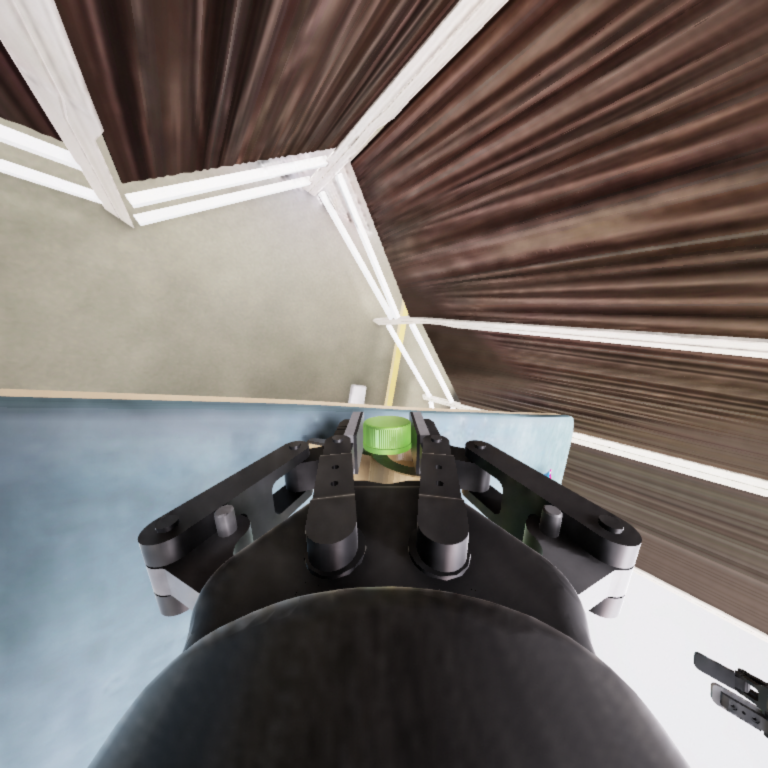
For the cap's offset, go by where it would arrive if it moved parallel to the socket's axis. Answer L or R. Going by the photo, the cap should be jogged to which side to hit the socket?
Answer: R
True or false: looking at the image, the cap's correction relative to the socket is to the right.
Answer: True
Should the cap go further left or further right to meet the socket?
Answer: right
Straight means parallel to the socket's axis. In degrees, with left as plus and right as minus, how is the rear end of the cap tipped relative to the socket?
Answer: +7°
